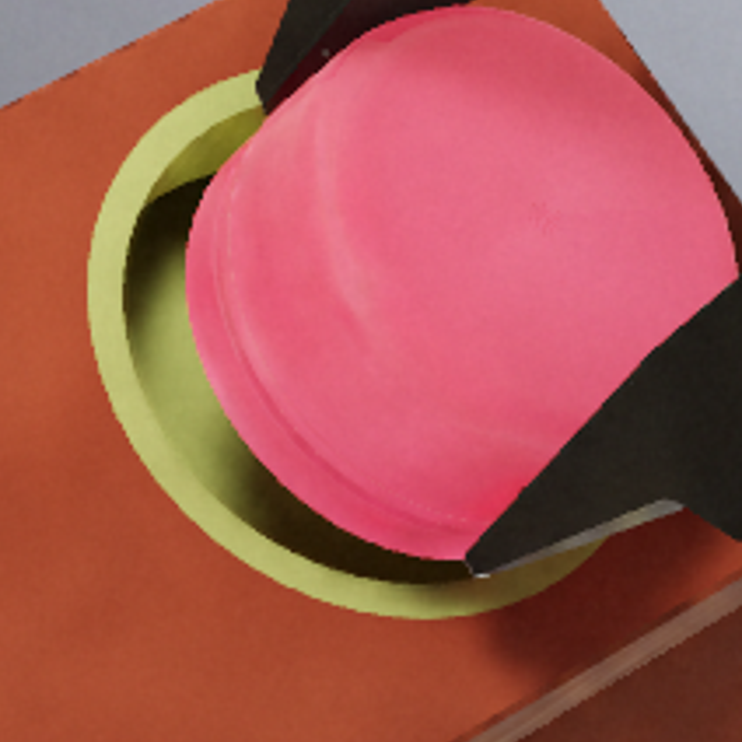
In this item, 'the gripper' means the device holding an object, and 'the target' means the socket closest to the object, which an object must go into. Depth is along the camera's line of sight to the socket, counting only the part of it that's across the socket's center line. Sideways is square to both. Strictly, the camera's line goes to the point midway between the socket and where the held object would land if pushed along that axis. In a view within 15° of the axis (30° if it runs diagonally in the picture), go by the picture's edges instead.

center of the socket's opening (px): (377, 336)
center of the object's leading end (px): (397, 338)
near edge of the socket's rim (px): (226, 508)
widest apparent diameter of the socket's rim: 541 px
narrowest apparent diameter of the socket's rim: 446 px
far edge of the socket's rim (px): (522, 171)
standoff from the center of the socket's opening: 5 mm
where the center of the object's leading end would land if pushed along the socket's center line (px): (372, 367)
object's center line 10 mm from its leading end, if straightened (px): (456, 272)

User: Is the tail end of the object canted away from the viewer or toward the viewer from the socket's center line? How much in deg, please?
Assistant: 7 degrees away

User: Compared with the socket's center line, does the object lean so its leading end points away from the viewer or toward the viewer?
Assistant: toward

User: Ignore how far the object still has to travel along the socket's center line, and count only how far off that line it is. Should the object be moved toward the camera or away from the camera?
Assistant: away from the camera

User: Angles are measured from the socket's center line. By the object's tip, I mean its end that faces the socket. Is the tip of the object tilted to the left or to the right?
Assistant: The tip is tilted to the left.

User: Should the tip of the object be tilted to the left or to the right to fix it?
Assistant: The tip should be tilted to the right.
